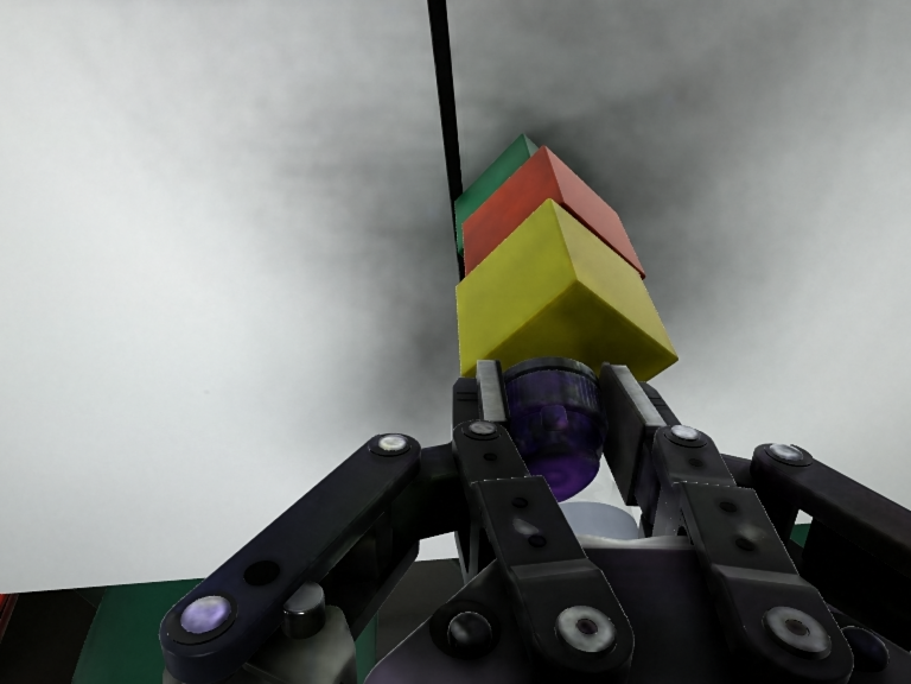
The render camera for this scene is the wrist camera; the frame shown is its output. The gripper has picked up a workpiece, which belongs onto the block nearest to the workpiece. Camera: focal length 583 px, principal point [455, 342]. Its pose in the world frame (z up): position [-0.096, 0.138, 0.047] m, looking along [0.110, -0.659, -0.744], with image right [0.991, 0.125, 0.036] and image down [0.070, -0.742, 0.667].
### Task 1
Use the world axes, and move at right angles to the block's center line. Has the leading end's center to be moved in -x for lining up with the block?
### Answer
No

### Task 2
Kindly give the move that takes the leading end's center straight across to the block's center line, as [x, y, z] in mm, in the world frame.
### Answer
[11.0, -3.3, 0.0]

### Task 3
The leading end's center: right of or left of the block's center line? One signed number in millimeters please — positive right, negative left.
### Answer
-8.8

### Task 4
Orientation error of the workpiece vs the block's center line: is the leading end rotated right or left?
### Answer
Right

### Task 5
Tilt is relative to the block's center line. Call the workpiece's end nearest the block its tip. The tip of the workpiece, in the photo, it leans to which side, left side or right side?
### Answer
right

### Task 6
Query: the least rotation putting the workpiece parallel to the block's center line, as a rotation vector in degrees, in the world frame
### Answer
[-2, 3, 0]

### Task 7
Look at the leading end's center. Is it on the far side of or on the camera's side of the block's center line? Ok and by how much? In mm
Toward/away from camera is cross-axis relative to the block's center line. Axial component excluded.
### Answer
7.3 mm to the camera's side
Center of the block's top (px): [569, 369]
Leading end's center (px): [545, 394]
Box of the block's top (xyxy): [459, 279, 681, 439]
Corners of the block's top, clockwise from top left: [459, 378], [576, 279], [681, 360], [564, 439]
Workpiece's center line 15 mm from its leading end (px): [550, 435]
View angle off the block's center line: 46°
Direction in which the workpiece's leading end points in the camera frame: [0.01, -0.69, 0.73]
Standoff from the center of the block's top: 14.6 mm
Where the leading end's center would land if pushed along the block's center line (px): [538, 359]
